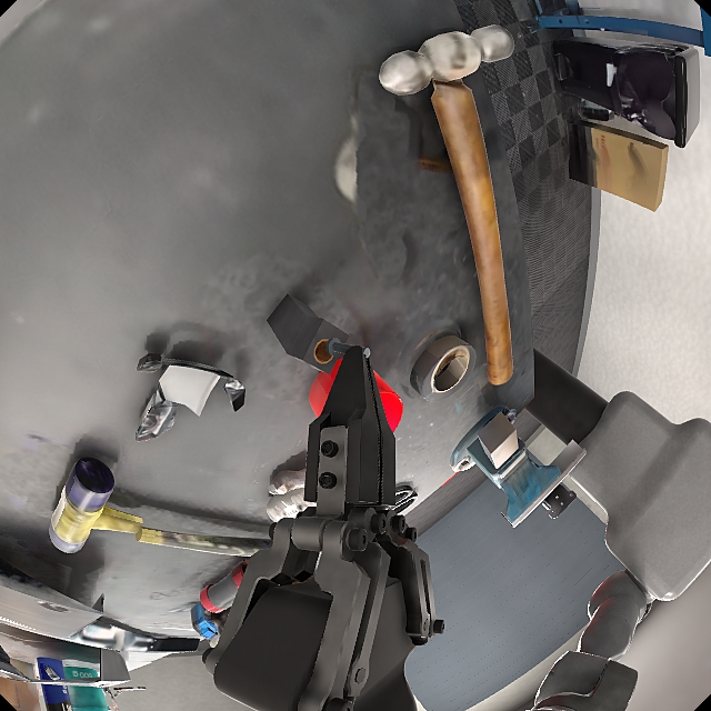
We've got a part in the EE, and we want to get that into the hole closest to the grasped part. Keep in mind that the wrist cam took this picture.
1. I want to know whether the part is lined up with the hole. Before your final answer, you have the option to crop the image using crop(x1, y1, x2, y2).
crop(290, 280, 410, 400)
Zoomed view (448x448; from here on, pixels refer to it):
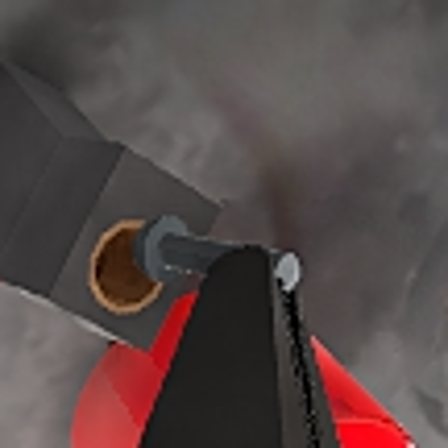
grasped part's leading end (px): (145, 245)
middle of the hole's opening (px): (128, 267)
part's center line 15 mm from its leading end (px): (236, 263)
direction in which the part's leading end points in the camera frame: [-0.71, -0.15, 0.69]
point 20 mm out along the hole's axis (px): (215, 293)
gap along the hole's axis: 9 mm
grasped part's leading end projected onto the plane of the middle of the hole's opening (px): (111, 236)
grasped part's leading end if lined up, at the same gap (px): (163, 277)
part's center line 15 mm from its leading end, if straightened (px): (214, 263)
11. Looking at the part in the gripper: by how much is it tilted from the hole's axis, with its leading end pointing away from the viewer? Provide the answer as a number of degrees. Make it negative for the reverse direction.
-11
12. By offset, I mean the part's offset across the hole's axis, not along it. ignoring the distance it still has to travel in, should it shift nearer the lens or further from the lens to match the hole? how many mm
further from the lens, 4 mm
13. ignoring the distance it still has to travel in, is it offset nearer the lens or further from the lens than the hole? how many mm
nearer the lens, 4 mm
